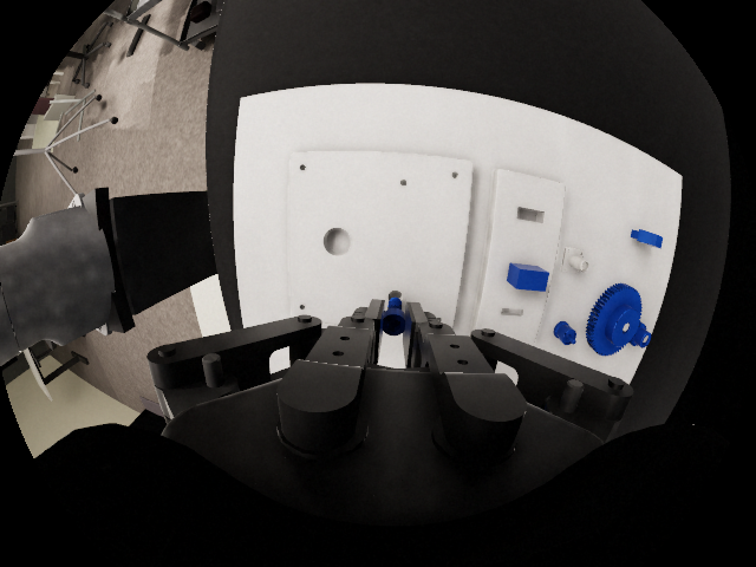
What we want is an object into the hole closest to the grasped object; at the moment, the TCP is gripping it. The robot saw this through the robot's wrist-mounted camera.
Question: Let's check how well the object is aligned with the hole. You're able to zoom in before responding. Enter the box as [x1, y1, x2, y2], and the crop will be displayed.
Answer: [340, 260, 460, 380]
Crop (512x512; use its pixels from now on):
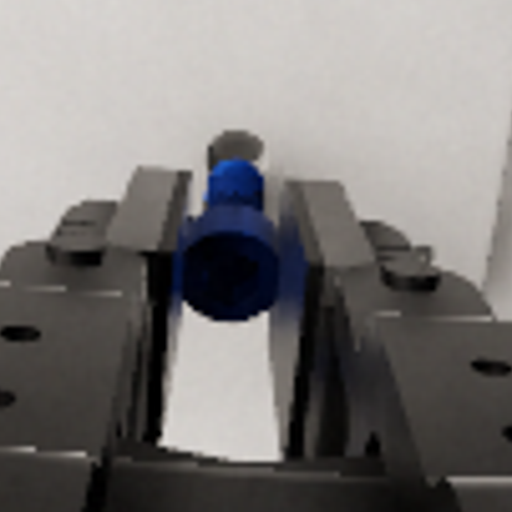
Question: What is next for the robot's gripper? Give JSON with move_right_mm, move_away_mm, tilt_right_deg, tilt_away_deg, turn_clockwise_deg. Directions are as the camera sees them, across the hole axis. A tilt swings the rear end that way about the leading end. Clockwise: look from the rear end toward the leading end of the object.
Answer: {"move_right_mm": -0.1, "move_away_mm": -0.4, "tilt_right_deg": -1, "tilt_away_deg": -2, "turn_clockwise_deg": 0}
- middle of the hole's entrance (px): [237, 159]
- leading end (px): [235, 183]
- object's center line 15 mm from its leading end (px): [232, 230]
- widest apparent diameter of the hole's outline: 61 px
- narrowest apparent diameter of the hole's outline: 55 px
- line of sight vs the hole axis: 21 deg
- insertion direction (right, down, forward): [0.09, -0.30, 0.95]
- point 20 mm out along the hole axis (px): [232, 212]
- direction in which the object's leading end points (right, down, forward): [0.08, -0.33, 0.94]
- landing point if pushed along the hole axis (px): [237, 162]
